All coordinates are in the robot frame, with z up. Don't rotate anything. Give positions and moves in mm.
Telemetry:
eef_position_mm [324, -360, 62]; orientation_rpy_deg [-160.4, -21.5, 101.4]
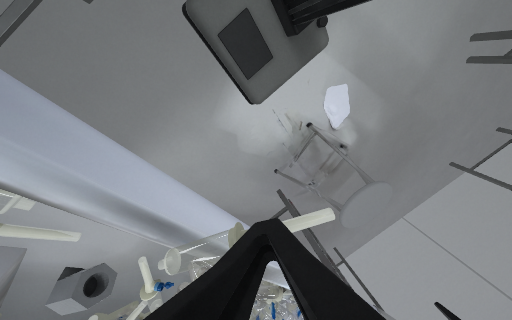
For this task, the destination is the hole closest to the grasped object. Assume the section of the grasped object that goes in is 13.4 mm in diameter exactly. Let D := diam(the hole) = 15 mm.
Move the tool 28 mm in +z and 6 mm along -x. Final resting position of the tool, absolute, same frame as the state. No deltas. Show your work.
Now at [324, -360, 62]
Move by [-6, 0, 28]
x: 324 - 6 = 318
y: -360 + 0 = -360
z: 62 + 28 = 90
So: [318, -360, 90]
